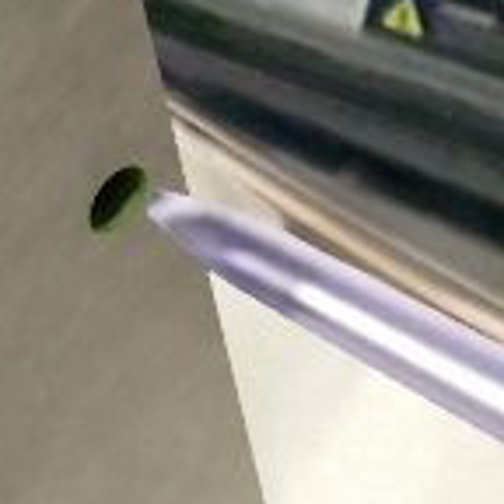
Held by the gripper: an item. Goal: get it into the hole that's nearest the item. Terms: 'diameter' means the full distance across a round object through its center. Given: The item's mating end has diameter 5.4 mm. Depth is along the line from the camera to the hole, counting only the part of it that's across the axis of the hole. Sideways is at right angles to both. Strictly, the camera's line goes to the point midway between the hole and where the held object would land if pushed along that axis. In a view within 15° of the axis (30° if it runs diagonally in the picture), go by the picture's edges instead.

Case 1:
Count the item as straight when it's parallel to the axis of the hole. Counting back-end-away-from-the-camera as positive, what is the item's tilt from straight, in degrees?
10.9 degrees

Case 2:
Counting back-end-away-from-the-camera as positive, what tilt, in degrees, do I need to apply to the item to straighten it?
-10.9 degrees

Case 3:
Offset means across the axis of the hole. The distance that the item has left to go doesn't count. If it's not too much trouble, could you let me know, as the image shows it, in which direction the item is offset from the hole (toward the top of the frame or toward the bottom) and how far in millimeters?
Toward the top of the frame, 2 mm

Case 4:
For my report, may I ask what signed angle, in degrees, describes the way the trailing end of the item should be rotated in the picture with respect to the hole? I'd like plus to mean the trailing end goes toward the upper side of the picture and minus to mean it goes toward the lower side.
-9.5°

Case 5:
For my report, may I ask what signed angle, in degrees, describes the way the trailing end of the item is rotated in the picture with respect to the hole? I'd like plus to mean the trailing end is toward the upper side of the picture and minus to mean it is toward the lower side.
+9.5°

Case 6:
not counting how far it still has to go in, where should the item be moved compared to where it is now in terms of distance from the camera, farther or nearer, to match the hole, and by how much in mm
farther, 4 mm

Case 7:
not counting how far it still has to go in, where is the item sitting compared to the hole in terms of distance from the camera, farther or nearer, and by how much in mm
nearer, 4 mm

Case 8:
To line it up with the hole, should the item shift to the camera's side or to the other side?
the other side
